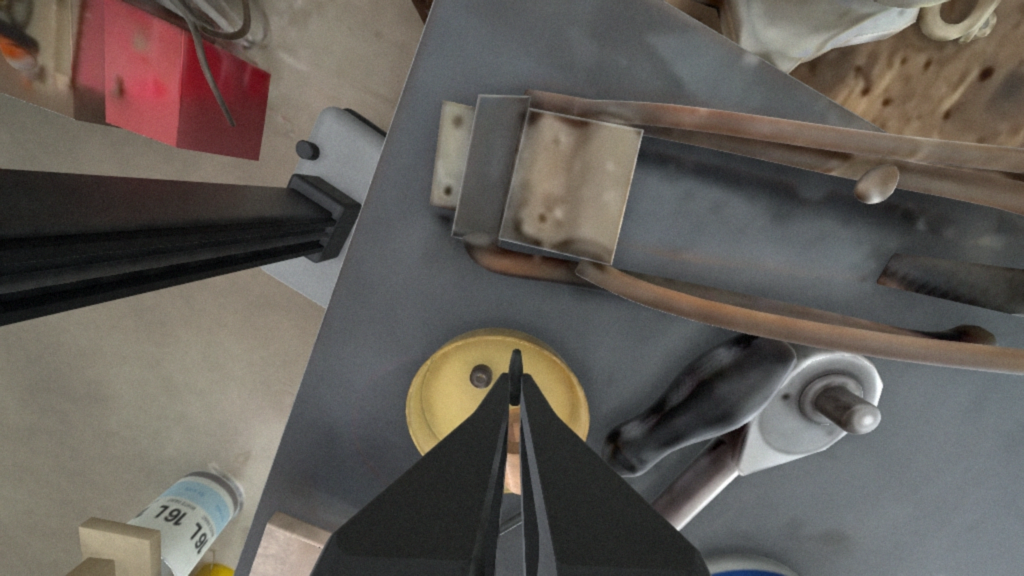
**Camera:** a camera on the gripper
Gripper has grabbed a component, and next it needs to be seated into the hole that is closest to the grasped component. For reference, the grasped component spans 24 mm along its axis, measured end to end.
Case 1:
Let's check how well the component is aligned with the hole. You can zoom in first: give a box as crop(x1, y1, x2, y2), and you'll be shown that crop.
crop(450, 310, 610, 470)
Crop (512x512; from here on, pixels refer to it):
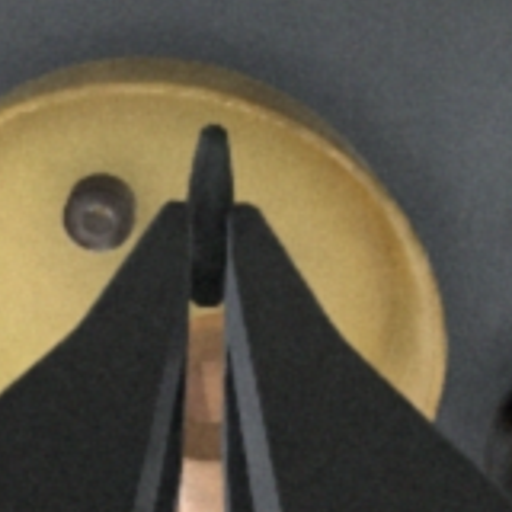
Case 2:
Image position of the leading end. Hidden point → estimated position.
(207, 293)
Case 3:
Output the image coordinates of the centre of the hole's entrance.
(213, 390)
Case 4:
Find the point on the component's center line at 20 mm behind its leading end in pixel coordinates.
(211, 158)
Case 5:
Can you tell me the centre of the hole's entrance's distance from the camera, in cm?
13.1 cm
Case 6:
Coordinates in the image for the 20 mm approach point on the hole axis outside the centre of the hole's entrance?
(193, 272)
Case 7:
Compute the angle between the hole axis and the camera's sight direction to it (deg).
37°
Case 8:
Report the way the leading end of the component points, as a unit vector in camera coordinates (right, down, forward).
[-0.02, 0.89, 0.46]
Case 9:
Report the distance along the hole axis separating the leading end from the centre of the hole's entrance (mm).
13.1 mm
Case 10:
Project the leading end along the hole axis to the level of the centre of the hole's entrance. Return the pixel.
(219, 368)
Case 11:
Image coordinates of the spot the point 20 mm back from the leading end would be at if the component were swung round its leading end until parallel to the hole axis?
(185, 162)
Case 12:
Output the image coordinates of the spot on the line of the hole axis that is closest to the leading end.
(200, 315)
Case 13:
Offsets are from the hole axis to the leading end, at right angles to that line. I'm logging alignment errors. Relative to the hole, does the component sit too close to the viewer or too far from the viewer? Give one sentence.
It sits too far from the viewer.
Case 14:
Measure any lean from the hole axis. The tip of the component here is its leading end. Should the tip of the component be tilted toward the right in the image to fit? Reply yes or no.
yes
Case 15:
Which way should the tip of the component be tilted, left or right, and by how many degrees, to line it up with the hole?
Right, 8 degrees
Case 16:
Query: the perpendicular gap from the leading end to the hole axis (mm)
3.1 mm
